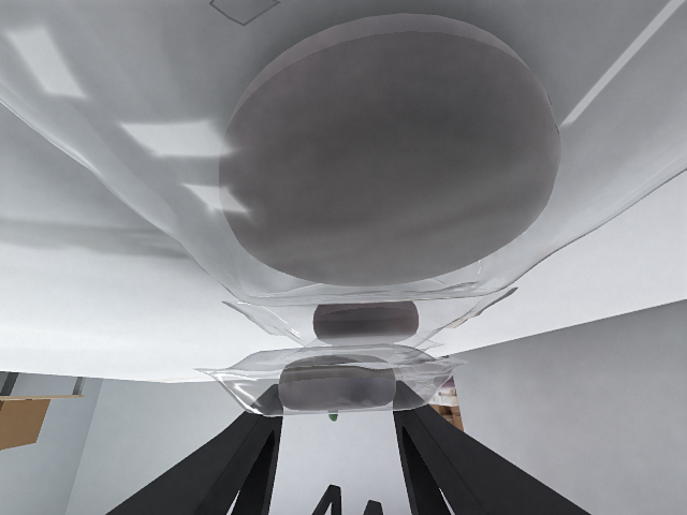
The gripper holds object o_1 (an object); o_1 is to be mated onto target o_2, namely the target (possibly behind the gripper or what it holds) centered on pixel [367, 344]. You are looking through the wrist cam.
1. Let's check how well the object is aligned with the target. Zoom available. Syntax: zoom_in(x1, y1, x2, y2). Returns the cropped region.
zoom_in(150, 175, 490, 515)
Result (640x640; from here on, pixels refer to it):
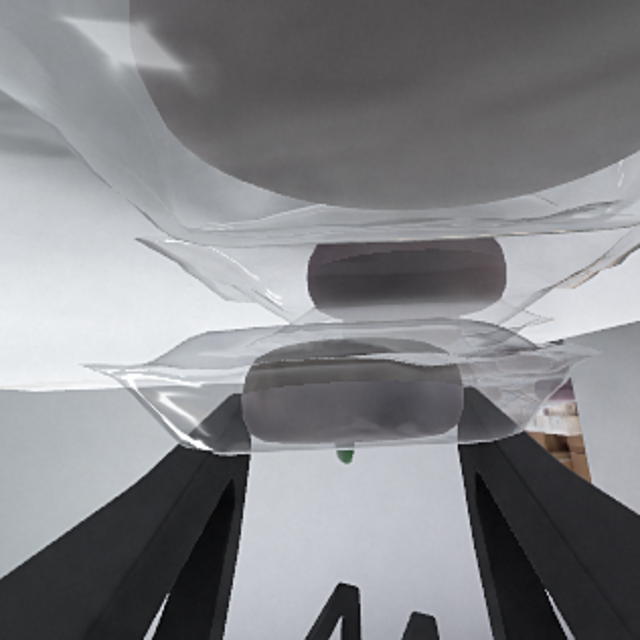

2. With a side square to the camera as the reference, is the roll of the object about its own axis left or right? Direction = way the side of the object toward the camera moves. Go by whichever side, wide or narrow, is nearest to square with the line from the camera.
left

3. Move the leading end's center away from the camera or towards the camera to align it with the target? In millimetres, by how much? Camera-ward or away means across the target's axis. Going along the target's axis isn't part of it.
Unclear from this view: probably between 4.0 mm towards and 9.0 mm away. I'd look again from closer, or from another side.

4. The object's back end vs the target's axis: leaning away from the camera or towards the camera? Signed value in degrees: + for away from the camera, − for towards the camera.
-4

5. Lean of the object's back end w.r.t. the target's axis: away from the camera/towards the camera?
towards
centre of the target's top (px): (409, 320)
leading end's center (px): (351, 344)
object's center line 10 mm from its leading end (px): (352, 398)
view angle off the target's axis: 83 degrees
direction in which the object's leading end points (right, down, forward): [-0.04, -0.87, 0.48]
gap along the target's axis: 4.2 mm
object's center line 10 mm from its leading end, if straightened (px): (353, 399)
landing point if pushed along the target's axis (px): (350, 322)
